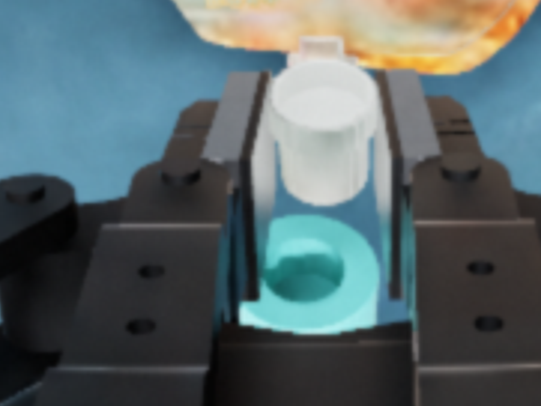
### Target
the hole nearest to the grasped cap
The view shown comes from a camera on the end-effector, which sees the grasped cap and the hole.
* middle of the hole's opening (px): (303, 269)
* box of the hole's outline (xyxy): [261, 238, 345, 303]
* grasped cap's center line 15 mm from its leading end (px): (322, 111)
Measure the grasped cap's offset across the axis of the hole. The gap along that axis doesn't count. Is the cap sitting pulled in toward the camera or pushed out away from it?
Pushed out away from the camera, 2.8 mm.
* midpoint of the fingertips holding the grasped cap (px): (323, 142)
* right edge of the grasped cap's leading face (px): (368, 173)
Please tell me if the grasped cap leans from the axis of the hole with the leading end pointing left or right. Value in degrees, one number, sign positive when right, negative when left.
+1
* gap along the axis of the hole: 23.4 mm
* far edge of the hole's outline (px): (303, 238)
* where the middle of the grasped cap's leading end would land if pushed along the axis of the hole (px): (325, 258)
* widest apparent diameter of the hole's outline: 84 px
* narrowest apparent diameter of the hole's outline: 65 px
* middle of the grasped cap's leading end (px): (324, 174)
